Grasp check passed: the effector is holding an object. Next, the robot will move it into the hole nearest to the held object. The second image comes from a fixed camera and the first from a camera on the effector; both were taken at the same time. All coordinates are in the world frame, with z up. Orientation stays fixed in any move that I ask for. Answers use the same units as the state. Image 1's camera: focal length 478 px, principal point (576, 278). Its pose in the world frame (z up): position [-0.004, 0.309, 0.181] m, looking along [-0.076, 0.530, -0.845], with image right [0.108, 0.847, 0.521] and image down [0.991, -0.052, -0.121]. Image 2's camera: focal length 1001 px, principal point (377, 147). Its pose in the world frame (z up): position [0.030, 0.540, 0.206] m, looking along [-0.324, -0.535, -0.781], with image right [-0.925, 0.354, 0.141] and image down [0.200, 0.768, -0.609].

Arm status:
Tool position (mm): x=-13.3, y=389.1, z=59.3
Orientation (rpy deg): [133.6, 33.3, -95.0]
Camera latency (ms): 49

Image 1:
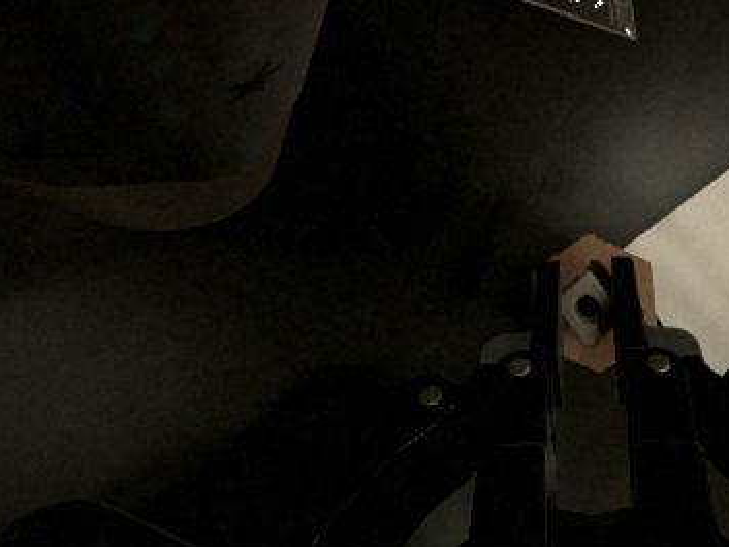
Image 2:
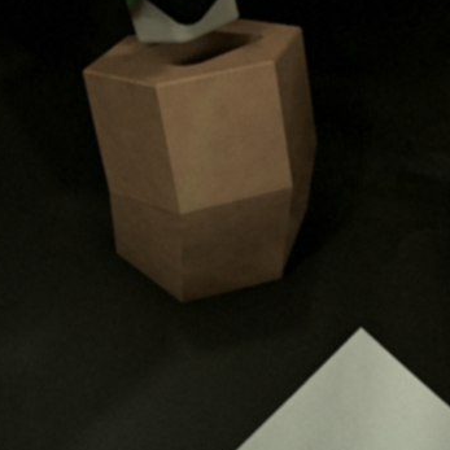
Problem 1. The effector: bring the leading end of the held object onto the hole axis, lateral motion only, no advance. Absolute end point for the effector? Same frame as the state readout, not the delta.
x=-13.5, y=390.8, z=60.4

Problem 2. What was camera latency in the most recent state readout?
49 ms
